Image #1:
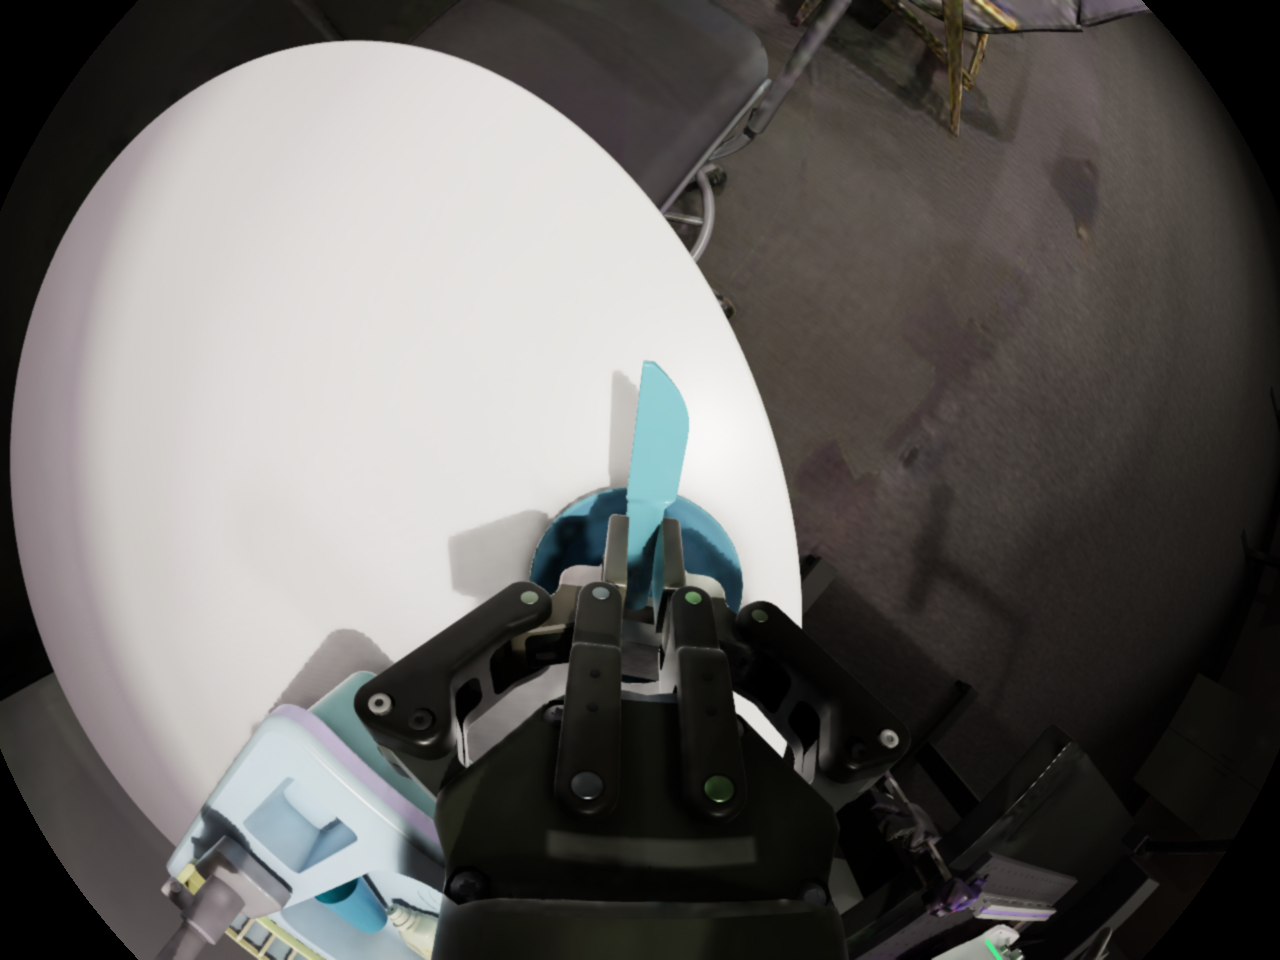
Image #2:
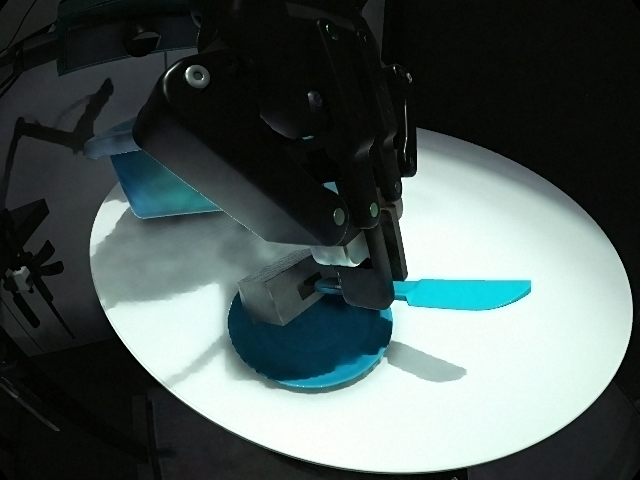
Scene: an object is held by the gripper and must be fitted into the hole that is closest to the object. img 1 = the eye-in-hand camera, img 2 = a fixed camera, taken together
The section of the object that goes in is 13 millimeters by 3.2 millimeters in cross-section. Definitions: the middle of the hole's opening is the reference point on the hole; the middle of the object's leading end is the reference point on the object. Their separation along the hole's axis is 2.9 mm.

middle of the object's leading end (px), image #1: [630, 607]
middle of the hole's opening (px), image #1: [635, 612]
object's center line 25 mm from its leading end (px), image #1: [637, 564]
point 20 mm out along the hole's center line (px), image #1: [640, 583]
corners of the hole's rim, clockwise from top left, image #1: [615, 599], [658, 608], [656, 625], [611, 616]
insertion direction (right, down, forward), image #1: [-0.11, 0.77, 0.63]
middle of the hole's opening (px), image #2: [311, 285]
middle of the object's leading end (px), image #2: [317, 283]
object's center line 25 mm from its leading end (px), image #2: [355, 286]
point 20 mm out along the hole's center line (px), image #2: [338, 285]
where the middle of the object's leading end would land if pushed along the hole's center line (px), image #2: [313, 283]
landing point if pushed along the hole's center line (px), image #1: [630, 611]
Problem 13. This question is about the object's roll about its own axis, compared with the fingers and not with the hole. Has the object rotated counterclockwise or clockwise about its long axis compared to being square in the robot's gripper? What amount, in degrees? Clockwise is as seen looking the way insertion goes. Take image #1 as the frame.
7 degrees clockwise
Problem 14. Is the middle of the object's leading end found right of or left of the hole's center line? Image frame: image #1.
left
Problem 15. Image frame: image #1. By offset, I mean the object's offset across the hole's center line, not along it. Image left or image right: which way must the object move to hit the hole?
Image right
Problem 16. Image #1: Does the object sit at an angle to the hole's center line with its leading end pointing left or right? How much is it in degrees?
1 degree right
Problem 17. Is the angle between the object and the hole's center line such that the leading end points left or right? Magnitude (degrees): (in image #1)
1 degree right
